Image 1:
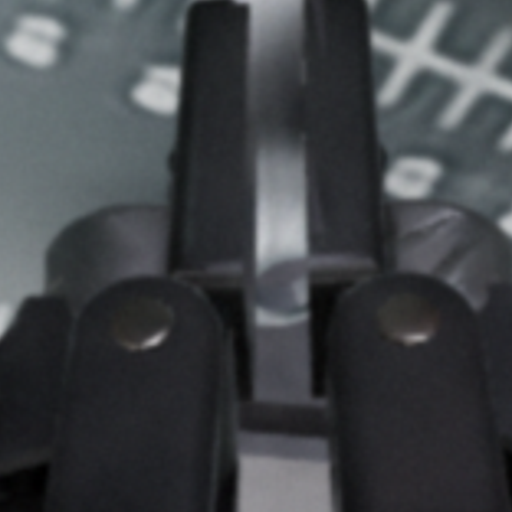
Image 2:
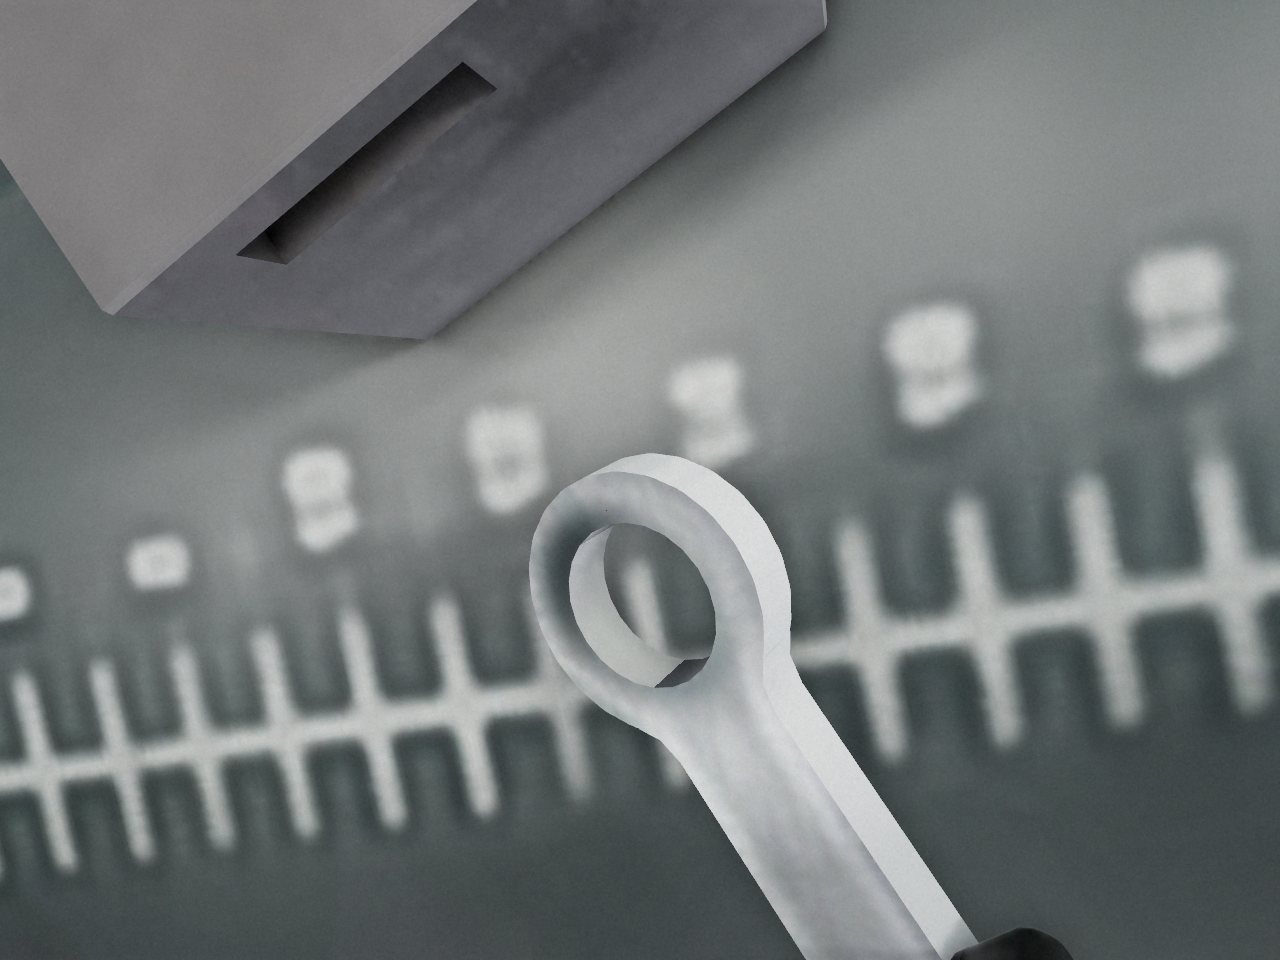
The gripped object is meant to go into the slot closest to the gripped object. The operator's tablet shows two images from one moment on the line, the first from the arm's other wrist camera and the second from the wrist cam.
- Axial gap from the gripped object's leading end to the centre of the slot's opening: 21.9 mm
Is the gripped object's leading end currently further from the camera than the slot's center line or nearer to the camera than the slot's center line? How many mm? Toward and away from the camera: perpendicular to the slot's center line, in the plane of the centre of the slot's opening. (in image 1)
Further, 2.6 mm
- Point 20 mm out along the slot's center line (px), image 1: [279, 336]
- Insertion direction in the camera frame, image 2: [-0.57, -0.82, 0.03]
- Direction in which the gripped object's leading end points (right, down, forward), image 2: [-0.55, -0.83, 0.05]
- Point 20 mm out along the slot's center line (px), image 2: [560, 452]
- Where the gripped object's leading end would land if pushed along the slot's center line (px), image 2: [381, 184]
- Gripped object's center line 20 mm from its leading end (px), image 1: [281, 213]
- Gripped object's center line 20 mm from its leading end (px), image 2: [767, 759]
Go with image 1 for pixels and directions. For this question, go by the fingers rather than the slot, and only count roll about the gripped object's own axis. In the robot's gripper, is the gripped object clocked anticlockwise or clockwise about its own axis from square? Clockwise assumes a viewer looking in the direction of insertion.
Anticlockwise
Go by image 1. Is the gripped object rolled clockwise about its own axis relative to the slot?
No
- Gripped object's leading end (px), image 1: [285, 312]
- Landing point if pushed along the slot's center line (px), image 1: [290, 404]
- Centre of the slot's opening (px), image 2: [367, 170]
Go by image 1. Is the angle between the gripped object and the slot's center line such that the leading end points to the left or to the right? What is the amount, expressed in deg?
Left, 1°
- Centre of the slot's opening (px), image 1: [284, 419]
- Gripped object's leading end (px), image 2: [583, 478]
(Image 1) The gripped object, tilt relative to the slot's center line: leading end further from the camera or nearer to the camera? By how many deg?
Further, 1°
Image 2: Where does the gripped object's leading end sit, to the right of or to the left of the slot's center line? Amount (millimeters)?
Right, 0.2 mm
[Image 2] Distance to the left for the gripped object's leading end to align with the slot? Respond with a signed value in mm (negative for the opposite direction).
0.2
